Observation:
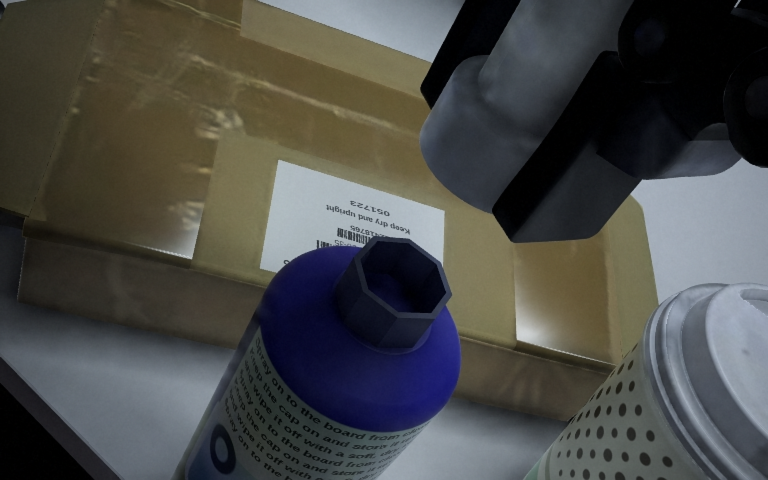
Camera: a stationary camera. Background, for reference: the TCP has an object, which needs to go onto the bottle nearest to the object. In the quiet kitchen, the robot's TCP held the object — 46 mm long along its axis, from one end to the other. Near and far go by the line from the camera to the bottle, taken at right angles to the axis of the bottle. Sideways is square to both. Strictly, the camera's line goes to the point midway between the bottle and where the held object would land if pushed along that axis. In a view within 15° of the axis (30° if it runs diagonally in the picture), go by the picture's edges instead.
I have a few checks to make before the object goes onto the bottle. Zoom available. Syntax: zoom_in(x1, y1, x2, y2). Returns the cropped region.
zoom_in(190, 0, 660, 470)
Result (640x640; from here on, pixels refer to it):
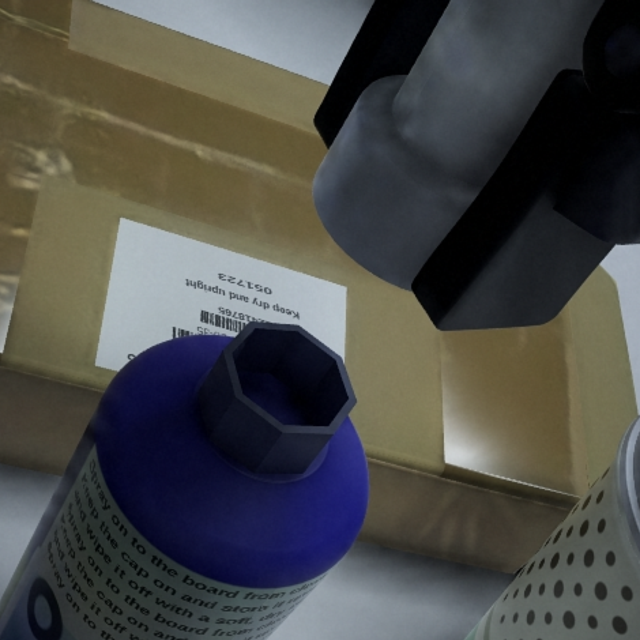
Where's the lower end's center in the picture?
(406, 221)
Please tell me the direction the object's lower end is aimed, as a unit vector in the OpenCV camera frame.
[-0.34, 0.63, 0.69]
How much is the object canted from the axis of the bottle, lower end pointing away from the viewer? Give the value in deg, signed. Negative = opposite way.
1
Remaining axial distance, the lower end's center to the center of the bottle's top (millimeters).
35.3 mm
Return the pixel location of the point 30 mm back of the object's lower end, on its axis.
(515, 47)
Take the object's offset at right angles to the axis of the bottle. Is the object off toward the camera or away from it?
away
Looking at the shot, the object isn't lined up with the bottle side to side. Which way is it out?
Right
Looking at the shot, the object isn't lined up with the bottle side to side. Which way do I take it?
Left
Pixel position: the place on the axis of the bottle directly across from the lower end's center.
(394, 224)
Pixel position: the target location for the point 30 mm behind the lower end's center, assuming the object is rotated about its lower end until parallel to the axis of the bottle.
(525, 50)
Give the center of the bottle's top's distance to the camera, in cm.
17.5 cm
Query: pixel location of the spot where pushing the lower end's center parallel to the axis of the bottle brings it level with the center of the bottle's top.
(302, 372)
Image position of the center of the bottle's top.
(291, 375)
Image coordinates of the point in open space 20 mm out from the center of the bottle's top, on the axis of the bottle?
(346, 295)
